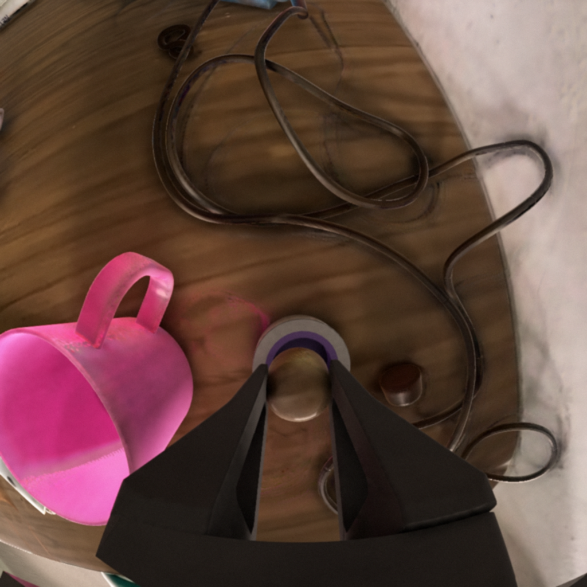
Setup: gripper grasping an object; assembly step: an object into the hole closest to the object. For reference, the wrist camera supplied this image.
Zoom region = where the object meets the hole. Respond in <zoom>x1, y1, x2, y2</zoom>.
<zoom>240, 300, 370, 430</zoom>
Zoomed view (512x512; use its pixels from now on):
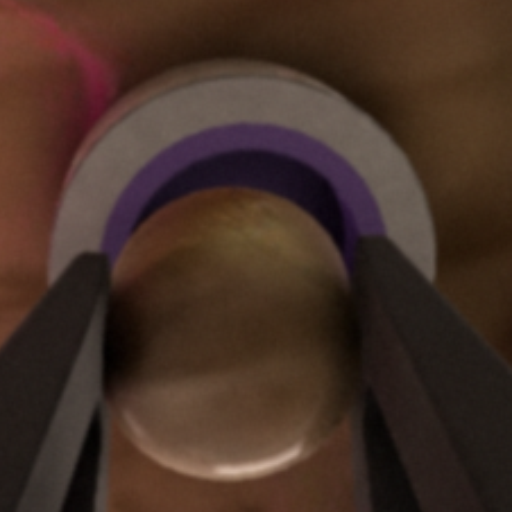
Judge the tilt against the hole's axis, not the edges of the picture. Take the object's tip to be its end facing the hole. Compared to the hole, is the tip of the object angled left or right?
Right.
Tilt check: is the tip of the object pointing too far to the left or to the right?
right
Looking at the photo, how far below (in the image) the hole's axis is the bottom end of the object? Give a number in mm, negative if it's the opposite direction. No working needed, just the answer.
-2.8
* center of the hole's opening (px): (244, 267)
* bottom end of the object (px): (228, 300)
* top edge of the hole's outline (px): (245, 148)
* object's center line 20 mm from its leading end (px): (230, 369)
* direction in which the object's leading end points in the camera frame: [0.00, -0.05, 1.00]
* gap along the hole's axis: 24.4 mm
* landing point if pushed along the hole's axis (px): (214, 247)
